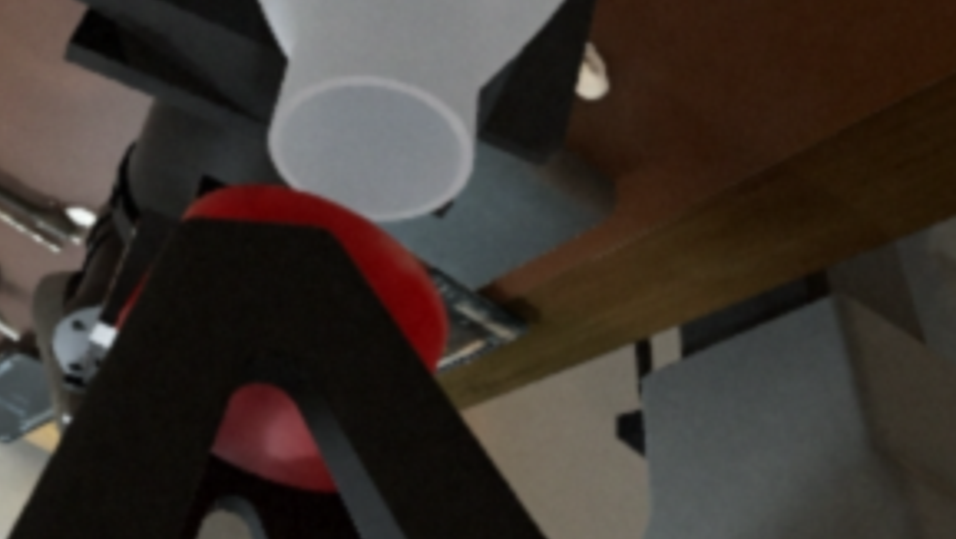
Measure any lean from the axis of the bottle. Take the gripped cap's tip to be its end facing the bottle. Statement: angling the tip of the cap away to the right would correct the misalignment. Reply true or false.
false

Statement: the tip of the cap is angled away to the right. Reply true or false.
true

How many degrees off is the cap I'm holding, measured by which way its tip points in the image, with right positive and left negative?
12°

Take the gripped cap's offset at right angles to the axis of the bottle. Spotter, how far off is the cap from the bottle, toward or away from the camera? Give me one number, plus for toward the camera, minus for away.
-1 mm

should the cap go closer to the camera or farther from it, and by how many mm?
closer to the camera, 1 mm

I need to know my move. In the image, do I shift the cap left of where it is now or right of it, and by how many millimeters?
Right of it, 4 mm

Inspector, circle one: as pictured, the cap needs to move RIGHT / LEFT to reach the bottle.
Right
